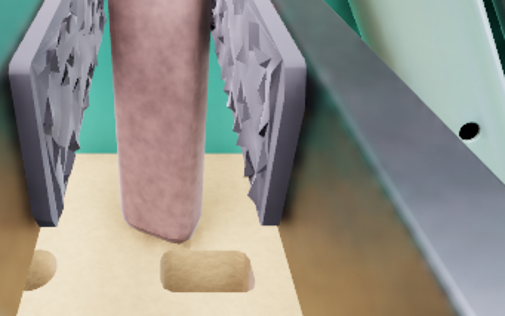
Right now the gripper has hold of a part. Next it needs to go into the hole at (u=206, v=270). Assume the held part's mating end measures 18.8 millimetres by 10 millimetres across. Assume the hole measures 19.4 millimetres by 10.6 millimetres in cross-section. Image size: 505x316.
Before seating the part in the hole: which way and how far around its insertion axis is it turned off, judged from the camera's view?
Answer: clockwise 25°

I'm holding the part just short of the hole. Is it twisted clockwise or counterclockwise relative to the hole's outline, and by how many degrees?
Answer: Clockwise, 25 degrees.

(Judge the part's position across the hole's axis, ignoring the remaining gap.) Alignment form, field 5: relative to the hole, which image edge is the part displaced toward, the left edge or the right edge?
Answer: Left edge

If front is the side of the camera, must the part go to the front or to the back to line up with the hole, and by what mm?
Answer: To the front, 11.4 mm.

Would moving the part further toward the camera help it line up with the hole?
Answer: Yes

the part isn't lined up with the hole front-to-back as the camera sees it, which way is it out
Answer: back, away from the camera
